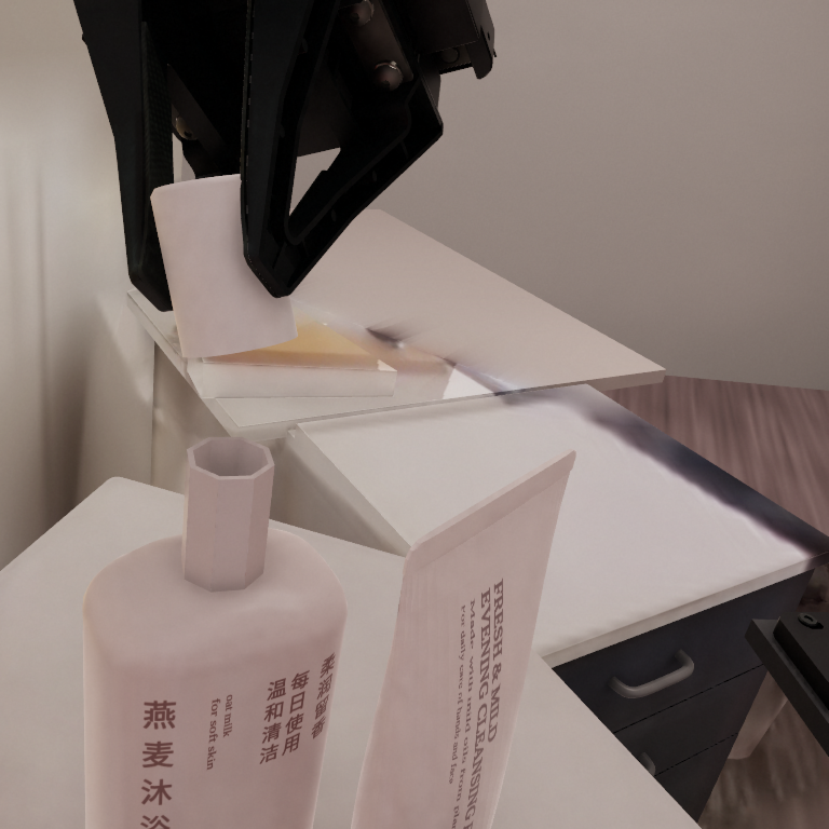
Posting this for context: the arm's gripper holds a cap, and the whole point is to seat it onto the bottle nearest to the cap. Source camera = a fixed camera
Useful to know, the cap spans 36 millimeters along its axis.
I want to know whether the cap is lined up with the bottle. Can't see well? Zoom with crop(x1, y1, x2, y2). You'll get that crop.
crop(0, 140, 440, 580)
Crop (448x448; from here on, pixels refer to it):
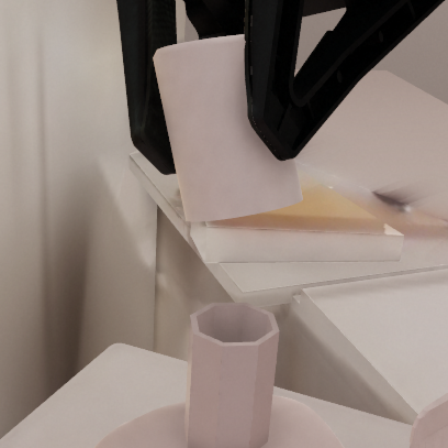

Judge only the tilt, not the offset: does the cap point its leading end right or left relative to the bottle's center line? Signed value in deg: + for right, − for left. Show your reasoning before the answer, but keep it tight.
Leading end at [245, 209]
30 mm back along its center line: [217, 71]
If it were straight, that would be at [255, 75]
The difference has a component of 39.1 px left
At about 4.87 px/mm, that's 39.1 / 4.87 = 8.0 mm
Its top leans asin(8.0 / 30) = 15° that way, so its leading end points right
Answer: 15

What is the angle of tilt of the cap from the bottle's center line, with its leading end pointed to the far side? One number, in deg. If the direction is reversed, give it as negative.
-17

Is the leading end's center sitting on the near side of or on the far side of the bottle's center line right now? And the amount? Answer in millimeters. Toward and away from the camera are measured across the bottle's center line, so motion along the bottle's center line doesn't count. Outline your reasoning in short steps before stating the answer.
Leading end at [245, 209], bottle at [234, 323]
Gap along the axis ≈ 26.5 mm
Pushed straight on, it lands at [237, 312]
Its miss has a component of 10.6 px to the far side
Scale that way ≈ 2.16 px/mm
Offset = 10.6 / 2.16 = 4.9 mm
Answer: 4.9 mm to the far side
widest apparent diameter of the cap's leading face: 118 px
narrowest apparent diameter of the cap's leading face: 13 px
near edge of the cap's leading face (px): [239, 217]
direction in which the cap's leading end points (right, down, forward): [0.15, 0.96, 0.22]
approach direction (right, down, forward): [-0.16, 0.88, 0.44]
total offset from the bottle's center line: 4.9 mm
